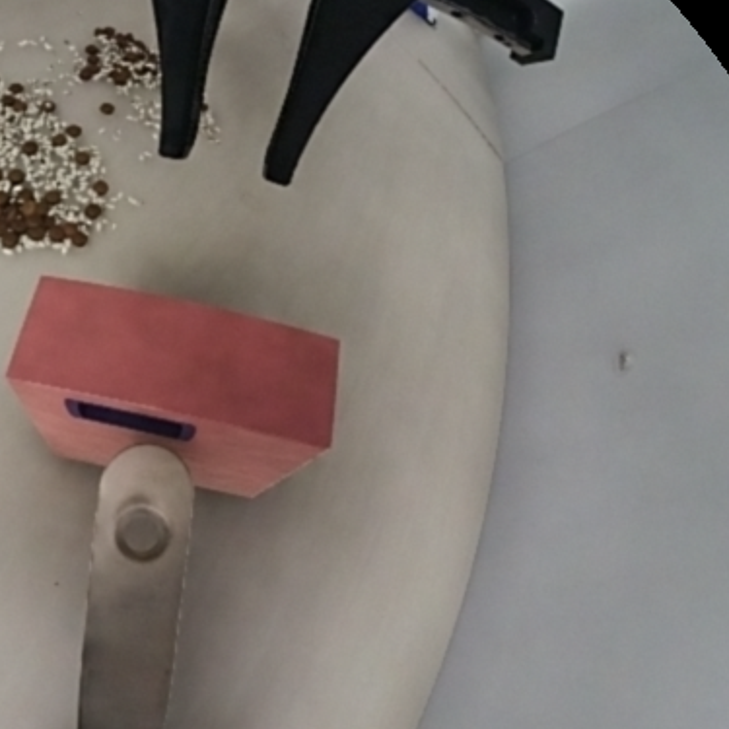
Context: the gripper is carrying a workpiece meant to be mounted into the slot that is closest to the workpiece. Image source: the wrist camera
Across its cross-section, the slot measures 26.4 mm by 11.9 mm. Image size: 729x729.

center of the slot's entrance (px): (129, 420)
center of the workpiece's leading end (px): (151, 444)
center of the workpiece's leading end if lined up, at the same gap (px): (127, 430)
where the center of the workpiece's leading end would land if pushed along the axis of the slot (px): (153, 434)

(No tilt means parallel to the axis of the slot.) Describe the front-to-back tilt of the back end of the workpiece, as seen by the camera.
Leaning away from the camera

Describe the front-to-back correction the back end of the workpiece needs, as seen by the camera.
Leaning toward the camera

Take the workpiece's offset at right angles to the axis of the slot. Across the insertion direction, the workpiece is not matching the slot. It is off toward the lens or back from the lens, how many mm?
Back from the lens, 7.7 mm.

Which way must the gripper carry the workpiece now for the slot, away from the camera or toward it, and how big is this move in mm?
Toward the camera, 7.7 mm.

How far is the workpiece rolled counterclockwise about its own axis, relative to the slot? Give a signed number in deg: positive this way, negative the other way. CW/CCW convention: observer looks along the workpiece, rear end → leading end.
-1

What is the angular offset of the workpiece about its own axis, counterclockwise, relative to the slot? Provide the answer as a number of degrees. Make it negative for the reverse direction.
-1
